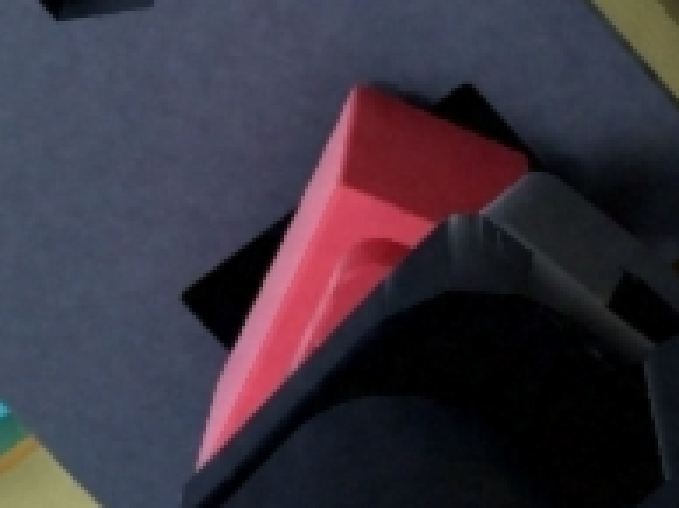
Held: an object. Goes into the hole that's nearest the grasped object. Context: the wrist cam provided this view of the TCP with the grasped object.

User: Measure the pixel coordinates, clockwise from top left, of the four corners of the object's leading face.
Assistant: (356, 80), (530, 155), (380, 458), (215, 386)
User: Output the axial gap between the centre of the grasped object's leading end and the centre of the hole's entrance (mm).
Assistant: 2.0 mm
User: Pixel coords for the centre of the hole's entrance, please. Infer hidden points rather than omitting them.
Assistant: (381, 258)
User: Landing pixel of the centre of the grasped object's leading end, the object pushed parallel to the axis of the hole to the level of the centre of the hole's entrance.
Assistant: (369, 263)
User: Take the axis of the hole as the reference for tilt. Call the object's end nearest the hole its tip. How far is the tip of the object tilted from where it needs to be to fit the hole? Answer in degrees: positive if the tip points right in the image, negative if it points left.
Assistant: +3°
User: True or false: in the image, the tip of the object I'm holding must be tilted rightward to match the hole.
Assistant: False
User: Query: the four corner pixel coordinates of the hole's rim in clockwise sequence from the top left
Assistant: (176, 296), (468, 79), (593, 220), (300, 428)
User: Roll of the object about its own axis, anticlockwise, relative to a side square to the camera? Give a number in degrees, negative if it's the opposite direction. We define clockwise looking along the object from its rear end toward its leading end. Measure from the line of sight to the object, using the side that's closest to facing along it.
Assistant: -16
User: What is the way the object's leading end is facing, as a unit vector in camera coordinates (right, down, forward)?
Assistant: [0.15, -0.26, 0.95]
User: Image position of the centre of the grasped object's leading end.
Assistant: (368, 274)
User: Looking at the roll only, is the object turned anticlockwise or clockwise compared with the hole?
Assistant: Anticlockwise
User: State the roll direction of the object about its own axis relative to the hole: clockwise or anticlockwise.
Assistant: Anticlockwise
